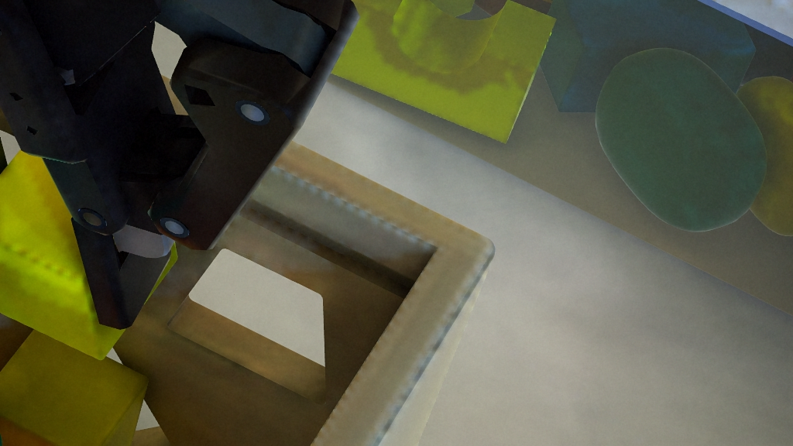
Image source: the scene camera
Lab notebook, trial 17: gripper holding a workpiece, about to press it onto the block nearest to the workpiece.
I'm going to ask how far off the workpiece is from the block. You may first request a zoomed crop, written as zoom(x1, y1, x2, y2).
zoom(0, 46, 400, 446)
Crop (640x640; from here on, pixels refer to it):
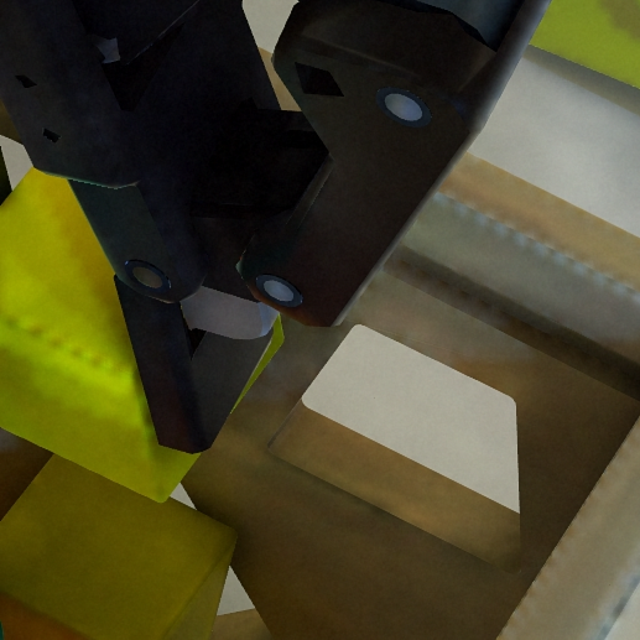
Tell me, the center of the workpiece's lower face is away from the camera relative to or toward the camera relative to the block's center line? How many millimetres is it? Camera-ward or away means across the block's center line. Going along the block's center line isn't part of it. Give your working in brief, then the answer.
Bottom at [131, 378], block at [102, 549]
Gap along the axis ≈ 40.4 mm
Pushed straight on, it lands at [85, 573]
Its miss has a component of 27.7 px toward the camera
Scale that way ≈ 5.5 px/mm
Offset = 27.7 / 5.5 = 5.0 mm
So: Toward, 5.0 mm
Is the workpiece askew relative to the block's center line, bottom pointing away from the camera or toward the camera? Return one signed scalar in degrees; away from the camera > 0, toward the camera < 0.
10
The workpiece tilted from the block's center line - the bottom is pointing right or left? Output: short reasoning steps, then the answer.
Bottom at [131, 378]
20 mm back along its center line: [109, 289]
If it were straight, that would be at [156, 274]
The difference has a component of 41.4 px left
At about 7.89 px/mm, that's 41.4 / 7.89 = 5.2 mm
Its top leans asin(5.2 / 20) = 15° that way, so its bottom points right
So: Right
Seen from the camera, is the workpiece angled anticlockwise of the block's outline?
No
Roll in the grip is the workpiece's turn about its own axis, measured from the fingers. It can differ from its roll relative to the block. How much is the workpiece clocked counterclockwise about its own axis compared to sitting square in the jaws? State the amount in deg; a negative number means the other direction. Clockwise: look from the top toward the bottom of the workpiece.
-7
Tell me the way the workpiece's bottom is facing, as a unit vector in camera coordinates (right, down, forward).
[0.04, 0.59, 0.81]
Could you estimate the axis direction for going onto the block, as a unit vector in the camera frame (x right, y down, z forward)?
[-0.24, 0.68, 0.69]
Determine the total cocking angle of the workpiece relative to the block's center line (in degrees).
18°
